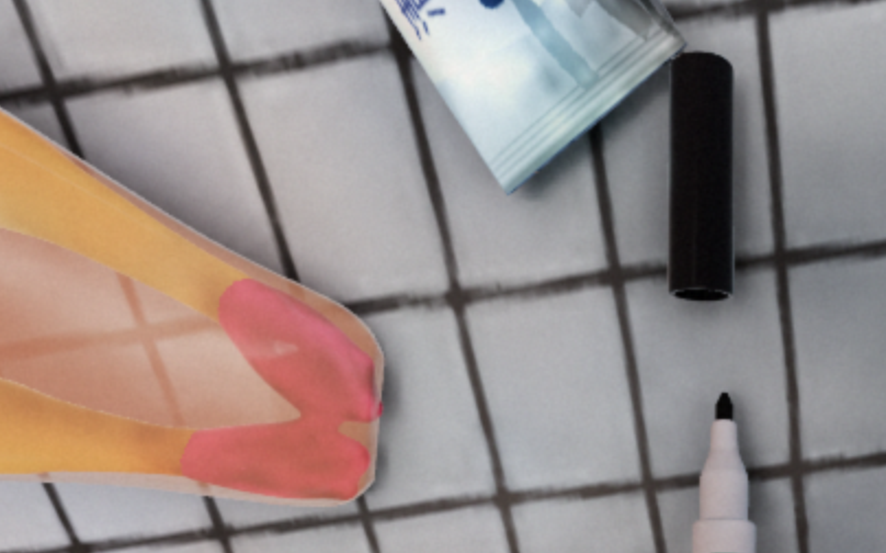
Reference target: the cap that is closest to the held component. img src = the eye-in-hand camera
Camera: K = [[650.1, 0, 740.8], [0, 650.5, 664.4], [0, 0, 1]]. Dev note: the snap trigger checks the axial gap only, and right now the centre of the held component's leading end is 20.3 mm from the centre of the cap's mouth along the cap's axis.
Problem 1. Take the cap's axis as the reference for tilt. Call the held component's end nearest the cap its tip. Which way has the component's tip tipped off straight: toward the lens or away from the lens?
Away from the lens, by 19°.

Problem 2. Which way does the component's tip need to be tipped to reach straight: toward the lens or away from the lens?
Toward the lens, by 19°.

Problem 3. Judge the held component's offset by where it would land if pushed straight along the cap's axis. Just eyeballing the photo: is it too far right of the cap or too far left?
It's too far right.

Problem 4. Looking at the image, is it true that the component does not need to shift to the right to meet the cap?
Yes

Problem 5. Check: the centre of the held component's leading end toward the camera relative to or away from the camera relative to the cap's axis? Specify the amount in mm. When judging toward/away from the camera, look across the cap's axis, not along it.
Can't tell exactly from this view: somewhere between 1.0 mm toward and 10.0 mm away. I'd look again from closer, or from another side.
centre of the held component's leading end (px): x=724, y=393
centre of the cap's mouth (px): x=701, y=295
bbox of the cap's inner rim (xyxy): [675, 289, 727, 300]
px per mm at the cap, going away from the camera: 0.9
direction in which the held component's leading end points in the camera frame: [0.00, -1.00, -0.02]
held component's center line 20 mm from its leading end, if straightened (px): x=723, y=479
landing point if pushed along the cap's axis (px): x=725, y=297
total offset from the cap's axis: 5.8 mm
